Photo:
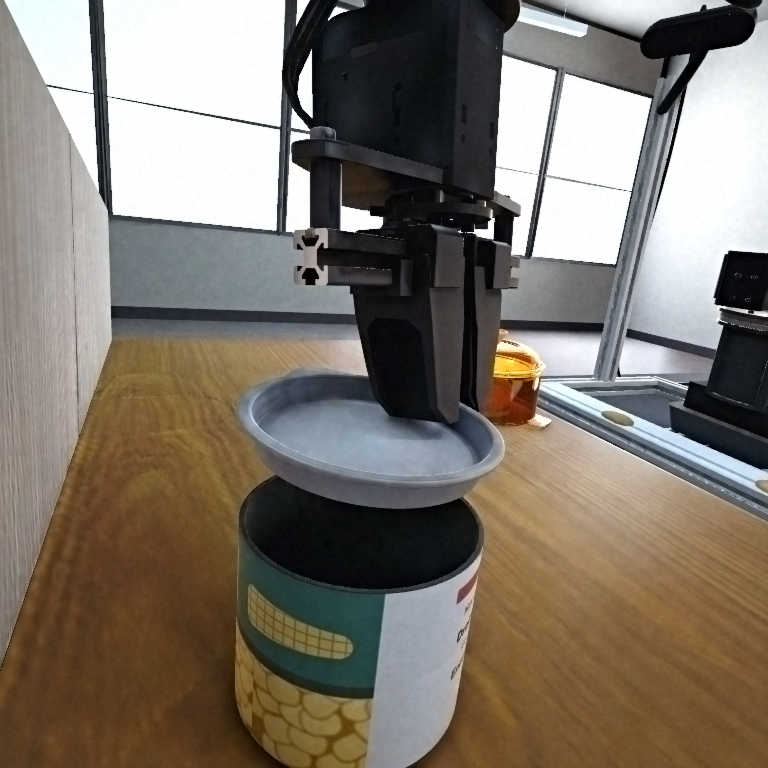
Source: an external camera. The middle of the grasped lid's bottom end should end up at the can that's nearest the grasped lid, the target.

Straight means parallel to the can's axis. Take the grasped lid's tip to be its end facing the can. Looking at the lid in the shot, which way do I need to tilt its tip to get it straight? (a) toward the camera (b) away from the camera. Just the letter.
a
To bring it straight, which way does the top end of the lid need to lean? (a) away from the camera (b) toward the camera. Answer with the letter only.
a
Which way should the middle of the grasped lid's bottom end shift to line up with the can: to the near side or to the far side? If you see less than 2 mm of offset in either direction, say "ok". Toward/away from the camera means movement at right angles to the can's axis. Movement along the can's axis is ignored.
ok
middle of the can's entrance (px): (363, 512)
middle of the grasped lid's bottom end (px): (368, 445)
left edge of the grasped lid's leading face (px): (254, 427)
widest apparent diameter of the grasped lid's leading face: 233 px
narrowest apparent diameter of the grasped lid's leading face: 100 px
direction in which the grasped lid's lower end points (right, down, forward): [-0.16, 0.94, 0.30]
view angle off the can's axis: 60°
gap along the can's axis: 20 mm
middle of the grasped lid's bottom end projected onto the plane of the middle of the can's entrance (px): (362, 512)
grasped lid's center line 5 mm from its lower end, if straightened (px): (370, 427)
